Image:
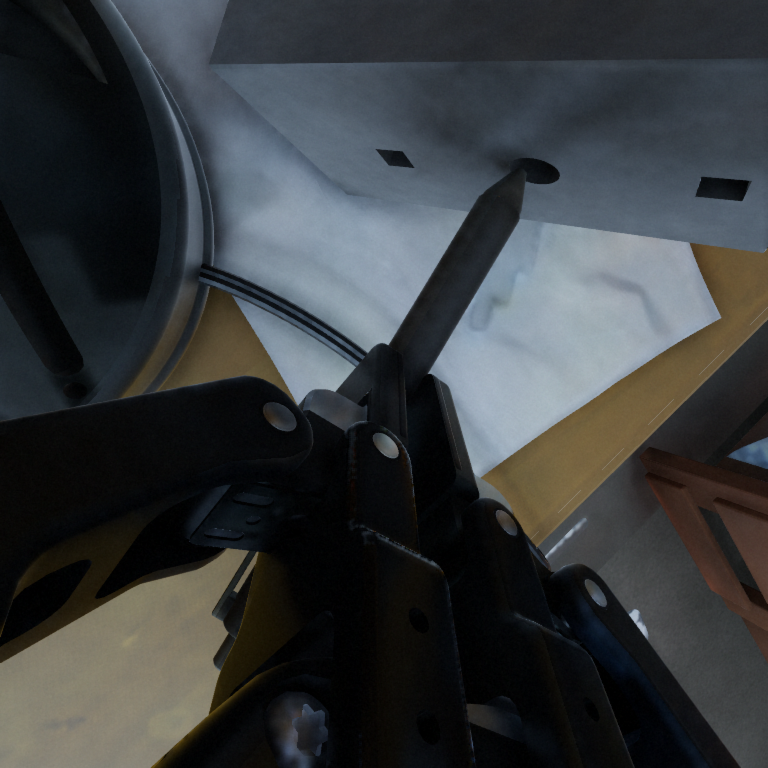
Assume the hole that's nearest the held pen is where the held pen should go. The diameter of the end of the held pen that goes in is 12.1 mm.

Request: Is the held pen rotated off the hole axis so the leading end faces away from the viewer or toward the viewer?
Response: Away
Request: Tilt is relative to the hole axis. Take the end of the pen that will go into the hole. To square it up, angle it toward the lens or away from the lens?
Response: Toward the lens
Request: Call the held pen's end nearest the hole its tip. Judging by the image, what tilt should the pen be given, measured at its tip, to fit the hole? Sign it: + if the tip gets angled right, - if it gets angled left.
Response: -11.9°
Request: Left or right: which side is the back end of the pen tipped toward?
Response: Left
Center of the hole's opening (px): (534, 171)
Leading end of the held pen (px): (521, 170)
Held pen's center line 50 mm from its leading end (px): (423, 333)
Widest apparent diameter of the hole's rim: 52 px
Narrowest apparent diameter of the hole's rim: 24 px
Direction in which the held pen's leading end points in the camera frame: [0.52, -0.85, 0.08]
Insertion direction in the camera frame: [0.31, -0.95, -0.02]
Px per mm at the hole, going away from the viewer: 1.9
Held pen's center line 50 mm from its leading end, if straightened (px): (460, 354)
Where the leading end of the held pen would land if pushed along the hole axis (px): (523, 165)
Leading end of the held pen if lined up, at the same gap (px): (532, 176)
